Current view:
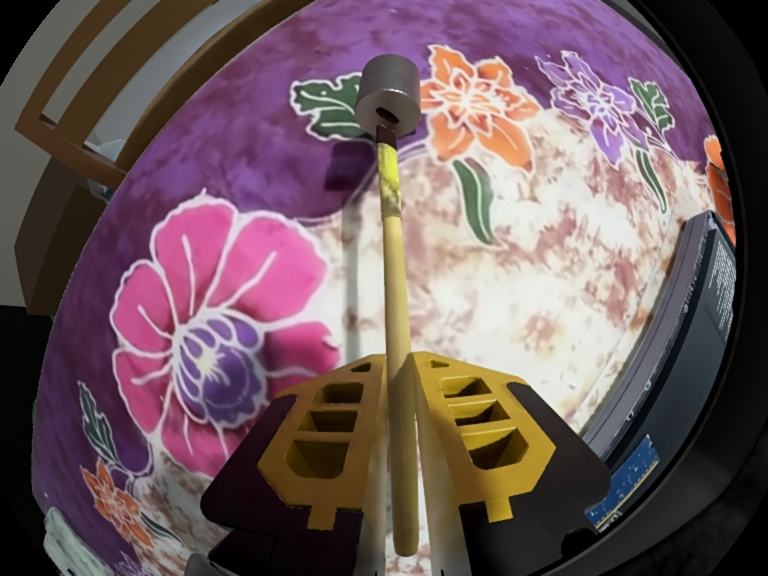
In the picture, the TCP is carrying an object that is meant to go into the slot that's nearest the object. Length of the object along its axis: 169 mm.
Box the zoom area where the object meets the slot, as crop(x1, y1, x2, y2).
crop(320, 60, 450, 190)
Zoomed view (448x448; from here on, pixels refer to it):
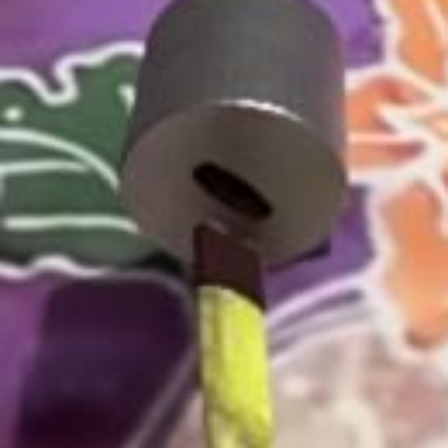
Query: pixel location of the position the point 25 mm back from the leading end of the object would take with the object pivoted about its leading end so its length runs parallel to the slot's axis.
[212, 396]
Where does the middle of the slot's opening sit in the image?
[232, 192]
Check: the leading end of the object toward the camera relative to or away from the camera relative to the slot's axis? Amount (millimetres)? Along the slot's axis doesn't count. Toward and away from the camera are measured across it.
away, 6.0 mm
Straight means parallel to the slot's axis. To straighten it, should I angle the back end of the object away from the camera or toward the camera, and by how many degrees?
Toward the camera, 8 degrees
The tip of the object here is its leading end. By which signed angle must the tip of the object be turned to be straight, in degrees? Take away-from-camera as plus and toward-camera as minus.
+8°
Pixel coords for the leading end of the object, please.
[226, 237]
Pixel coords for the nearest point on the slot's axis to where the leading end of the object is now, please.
[231, 201]
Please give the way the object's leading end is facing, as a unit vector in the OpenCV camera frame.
[-0.05, -0.99, 0.16]
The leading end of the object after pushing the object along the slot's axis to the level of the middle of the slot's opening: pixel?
[227, 228]
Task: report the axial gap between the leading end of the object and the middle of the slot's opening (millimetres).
1.6 mm
